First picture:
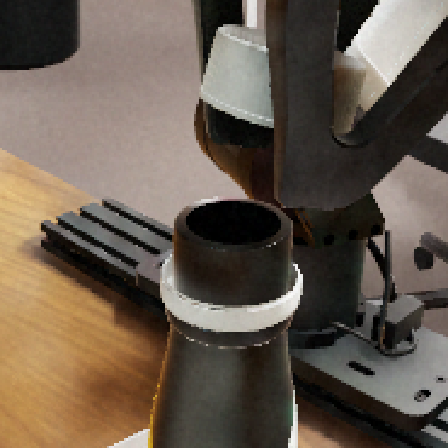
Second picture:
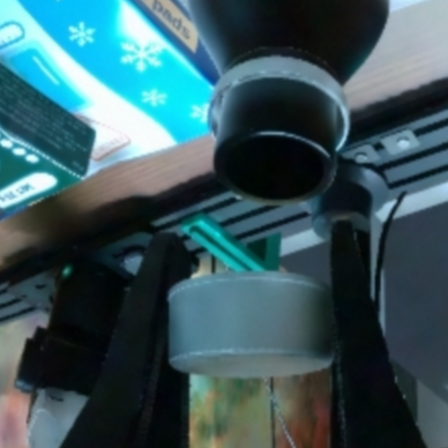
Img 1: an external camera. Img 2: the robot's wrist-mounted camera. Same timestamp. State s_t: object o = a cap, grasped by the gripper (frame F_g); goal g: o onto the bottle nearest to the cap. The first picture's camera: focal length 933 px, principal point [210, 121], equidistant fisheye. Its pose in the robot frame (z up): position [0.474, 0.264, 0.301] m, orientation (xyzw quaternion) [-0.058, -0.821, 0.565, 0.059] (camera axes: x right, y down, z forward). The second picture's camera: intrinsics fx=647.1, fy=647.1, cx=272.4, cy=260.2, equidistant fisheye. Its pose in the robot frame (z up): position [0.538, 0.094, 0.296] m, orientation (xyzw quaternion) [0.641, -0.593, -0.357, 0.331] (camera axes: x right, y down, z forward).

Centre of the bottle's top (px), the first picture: [233, 221]
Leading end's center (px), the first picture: [275, 112]
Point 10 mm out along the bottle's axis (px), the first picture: [235, 177]
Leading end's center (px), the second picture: [250, 294]
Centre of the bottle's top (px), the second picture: [274, 169]
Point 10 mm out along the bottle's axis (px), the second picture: [270, 210]
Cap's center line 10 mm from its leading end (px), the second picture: [251, 347]
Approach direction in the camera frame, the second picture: [0.06, -0.85, 0.53]
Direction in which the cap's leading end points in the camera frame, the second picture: [-0.02, -0.95, 0.31]
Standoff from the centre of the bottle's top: 25 mm
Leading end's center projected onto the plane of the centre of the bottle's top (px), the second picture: [260, 189]
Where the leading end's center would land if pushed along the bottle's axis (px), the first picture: [268, 225]
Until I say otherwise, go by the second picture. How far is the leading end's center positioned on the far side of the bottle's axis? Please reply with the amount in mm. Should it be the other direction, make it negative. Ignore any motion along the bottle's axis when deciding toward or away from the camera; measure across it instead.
+7
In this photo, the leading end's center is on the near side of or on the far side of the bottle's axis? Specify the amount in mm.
Far side, 7 mm
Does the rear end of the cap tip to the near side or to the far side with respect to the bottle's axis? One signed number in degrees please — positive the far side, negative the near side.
+13
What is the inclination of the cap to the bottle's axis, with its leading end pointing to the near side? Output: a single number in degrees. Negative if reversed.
+13
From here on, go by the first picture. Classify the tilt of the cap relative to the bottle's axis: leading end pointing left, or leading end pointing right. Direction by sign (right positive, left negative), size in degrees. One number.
-12
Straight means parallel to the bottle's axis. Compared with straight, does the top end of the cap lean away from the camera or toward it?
away
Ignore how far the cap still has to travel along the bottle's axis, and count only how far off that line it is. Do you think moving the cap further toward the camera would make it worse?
Yes
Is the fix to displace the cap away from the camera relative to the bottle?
Yes
